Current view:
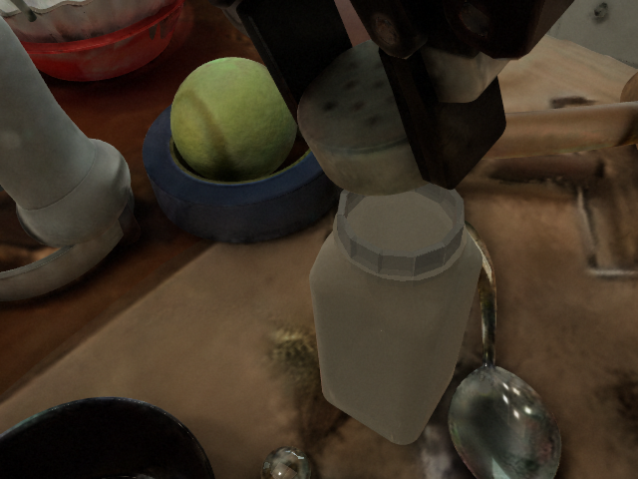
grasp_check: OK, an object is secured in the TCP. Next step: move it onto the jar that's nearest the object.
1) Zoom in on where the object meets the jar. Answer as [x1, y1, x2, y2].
[190, 0, 500, 310]
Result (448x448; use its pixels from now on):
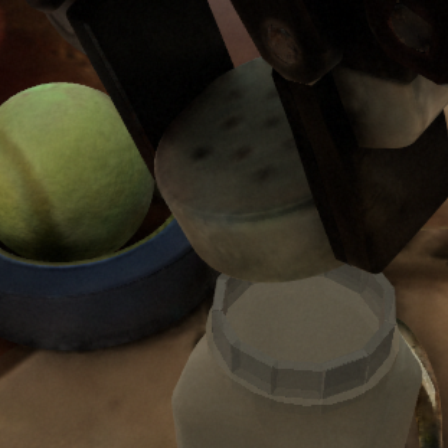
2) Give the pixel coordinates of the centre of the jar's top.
(303, 299)
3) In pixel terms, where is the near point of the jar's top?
(299, 371)
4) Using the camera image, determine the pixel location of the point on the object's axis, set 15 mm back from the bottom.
(271, 129)
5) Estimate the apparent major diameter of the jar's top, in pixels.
184 px
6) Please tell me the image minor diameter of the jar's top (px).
131 px
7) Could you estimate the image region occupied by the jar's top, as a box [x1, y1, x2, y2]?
[211, 237, 395, 369]
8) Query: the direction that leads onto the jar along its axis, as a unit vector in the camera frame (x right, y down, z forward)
[0.05, 0.65, 0.76]
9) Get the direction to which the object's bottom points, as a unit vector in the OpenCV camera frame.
[0.39, 0.57, 0.73]
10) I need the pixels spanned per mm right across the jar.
5.3
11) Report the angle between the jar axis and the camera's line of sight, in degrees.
44°
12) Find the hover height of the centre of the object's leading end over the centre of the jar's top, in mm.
24.7 mm
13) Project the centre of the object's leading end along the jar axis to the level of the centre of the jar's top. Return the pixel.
(293, 295)
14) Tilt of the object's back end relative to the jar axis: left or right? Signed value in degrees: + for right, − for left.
-19
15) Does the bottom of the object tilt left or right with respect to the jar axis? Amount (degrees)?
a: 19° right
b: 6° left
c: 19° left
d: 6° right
a
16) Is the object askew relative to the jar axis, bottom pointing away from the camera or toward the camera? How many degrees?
Away, 5°
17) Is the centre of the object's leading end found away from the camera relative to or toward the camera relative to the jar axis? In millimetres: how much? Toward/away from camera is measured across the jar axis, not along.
Away, 1.1 mm
